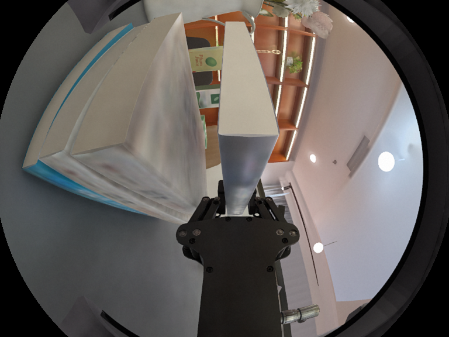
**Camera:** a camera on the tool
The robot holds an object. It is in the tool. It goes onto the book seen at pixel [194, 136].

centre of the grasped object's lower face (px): (227,135)
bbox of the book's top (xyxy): [123, 11, 208, 216]
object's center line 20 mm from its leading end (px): (243,135)
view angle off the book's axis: 82 deg
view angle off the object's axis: 89 deg
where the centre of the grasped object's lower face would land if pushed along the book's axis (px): (196,138)
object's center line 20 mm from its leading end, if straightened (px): (243,134)
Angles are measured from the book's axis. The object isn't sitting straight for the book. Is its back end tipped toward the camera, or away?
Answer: Toward
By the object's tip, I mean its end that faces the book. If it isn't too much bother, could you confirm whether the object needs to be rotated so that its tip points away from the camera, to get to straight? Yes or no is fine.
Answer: No
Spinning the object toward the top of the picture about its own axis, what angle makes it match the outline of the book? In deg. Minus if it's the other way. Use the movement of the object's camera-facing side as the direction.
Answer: -3
